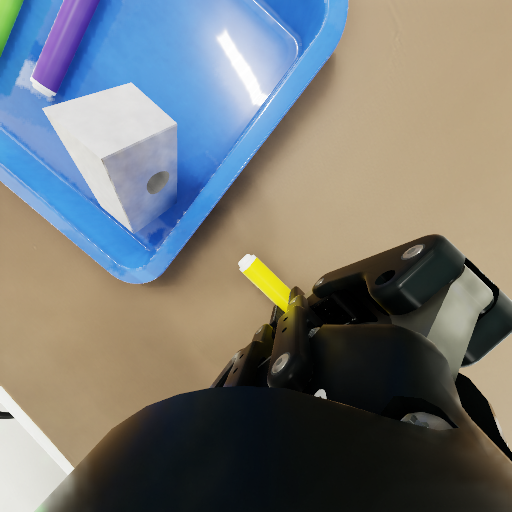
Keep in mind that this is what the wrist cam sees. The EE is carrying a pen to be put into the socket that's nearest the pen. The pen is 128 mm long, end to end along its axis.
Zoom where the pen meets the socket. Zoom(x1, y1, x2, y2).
zoom(70, 140, 310, 380)
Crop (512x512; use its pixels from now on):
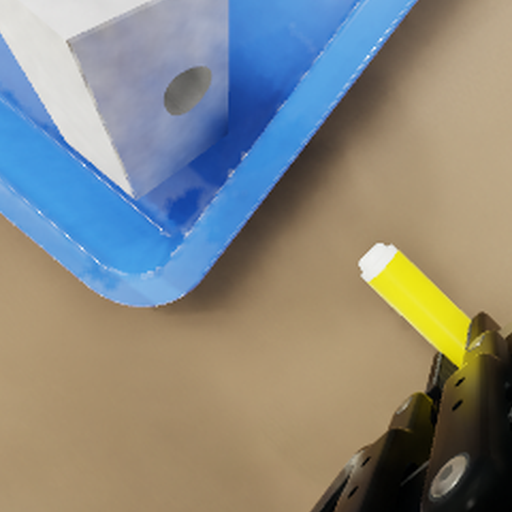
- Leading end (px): x=367, y=252
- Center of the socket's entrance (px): x=188, y=91
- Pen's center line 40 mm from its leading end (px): x=450, y=331
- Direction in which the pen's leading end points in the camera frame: [-0.72, -0.69, -0.11]
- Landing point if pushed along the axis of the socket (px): x=187, y=96

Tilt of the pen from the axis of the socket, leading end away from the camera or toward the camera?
Toward

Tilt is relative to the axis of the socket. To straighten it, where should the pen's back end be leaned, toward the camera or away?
It should be leaned toward the camera.

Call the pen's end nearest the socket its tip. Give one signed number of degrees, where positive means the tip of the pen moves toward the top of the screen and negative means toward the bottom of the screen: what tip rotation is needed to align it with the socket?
-3

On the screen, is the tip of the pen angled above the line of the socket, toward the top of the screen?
Yes

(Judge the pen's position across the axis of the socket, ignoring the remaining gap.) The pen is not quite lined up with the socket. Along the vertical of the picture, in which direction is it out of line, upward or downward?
Downward
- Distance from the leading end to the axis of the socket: 2 mm
